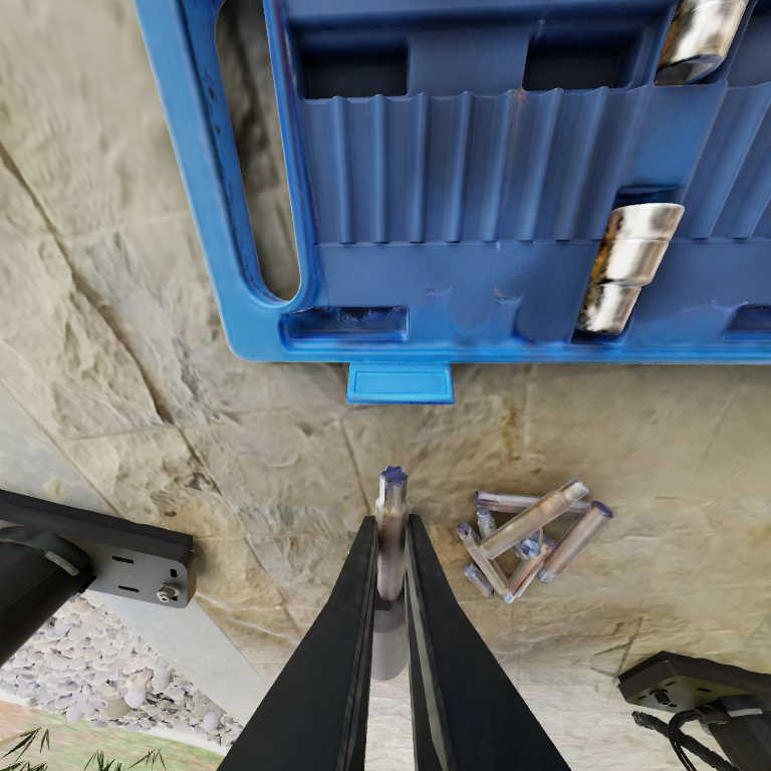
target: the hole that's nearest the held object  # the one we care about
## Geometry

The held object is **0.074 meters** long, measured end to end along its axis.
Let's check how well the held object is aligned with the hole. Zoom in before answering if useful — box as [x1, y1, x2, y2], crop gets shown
[340, 510, 470, 640]
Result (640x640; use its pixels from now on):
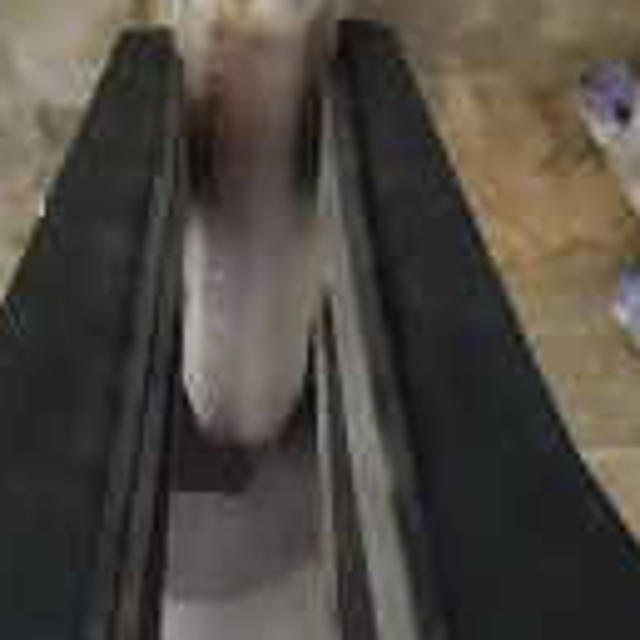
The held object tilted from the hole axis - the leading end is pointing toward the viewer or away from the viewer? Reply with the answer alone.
Away
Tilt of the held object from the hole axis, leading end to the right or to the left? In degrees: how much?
Left, 1°
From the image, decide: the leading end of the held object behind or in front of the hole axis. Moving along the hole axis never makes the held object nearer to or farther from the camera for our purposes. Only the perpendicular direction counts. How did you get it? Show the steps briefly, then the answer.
Leading end at [242, 382], hole at [208, 409]
Gap along the axis ≈ 0.8 mm
Pushed straight in, it lands at [242, 388]
Its miss has a component of 20.5 px away from the viewer
Scale that way ≈ 12.82 px/mm
Offset = 20.5 / 12.82 = 1.6 mm
So: Behind
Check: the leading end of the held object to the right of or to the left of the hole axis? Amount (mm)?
Right, 3.0 mm
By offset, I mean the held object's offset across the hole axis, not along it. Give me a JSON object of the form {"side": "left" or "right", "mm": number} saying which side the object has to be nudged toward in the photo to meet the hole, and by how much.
{"side": "left", "mm": 3.0}
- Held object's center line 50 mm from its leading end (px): [255, 61]
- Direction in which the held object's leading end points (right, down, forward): [-0.01, 0.86, 0.51]
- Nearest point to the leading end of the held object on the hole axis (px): [208, 403]
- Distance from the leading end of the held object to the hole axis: 3.4 mm
